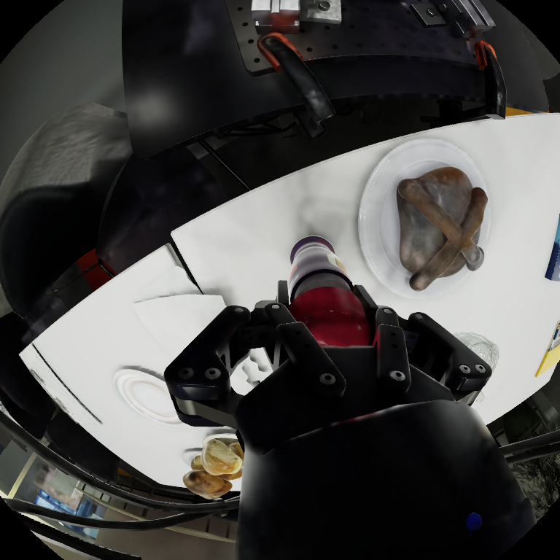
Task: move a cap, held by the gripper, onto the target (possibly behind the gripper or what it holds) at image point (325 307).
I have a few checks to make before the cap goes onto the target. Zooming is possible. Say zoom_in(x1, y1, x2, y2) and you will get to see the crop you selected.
zoom_in(250, 250, 390, 390)
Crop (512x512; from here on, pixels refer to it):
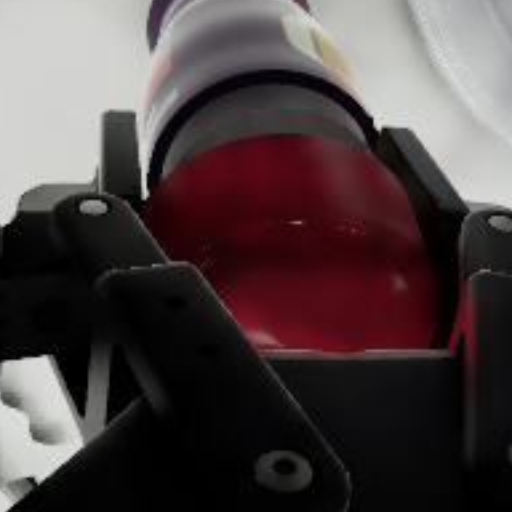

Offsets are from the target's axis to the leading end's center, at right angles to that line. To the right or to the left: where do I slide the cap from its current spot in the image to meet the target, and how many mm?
To the right, 2 mm

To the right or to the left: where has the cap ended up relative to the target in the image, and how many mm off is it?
To the left, 2 mm

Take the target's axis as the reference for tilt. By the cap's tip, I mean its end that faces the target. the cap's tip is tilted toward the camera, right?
yes

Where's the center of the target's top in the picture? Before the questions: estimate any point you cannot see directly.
(274, 211)

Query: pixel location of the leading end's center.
(271, 254)

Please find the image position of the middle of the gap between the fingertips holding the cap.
(254, 156)

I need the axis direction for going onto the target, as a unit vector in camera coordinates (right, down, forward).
[0.04, -0.40, 0.91]

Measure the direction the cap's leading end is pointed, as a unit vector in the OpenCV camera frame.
[0.02, -0.53, 0.85]

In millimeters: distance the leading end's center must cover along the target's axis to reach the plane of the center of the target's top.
14 mm

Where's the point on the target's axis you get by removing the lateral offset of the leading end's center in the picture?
(284, 252)

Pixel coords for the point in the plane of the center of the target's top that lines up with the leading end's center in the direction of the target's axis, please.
(262, 212)

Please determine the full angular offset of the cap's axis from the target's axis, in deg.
8
